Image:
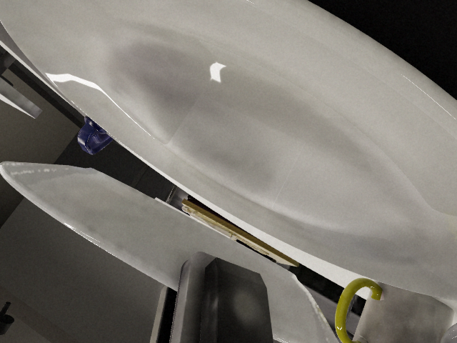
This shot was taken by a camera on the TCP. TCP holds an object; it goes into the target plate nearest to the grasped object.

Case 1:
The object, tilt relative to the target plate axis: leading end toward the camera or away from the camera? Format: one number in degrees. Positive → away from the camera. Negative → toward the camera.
-1
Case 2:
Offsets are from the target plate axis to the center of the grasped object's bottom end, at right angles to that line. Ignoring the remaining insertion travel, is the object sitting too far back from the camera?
Yes.
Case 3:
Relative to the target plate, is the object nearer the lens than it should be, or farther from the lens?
Farther
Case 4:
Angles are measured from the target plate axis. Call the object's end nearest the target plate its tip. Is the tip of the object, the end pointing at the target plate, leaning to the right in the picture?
No
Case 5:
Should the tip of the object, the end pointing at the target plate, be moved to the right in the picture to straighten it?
Yes
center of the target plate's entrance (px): [220, 176]
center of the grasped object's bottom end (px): [193, 222]
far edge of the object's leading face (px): [193, 223]
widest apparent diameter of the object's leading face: 237 px
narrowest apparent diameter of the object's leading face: 4 px
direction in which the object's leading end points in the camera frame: [0.45, -0.86, 0.24]
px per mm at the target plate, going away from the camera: 0.4
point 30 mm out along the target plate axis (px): [194, 222]
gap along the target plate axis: 30 mm
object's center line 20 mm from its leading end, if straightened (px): [176, 252]
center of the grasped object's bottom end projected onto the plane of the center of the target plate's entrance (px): [217, 180]
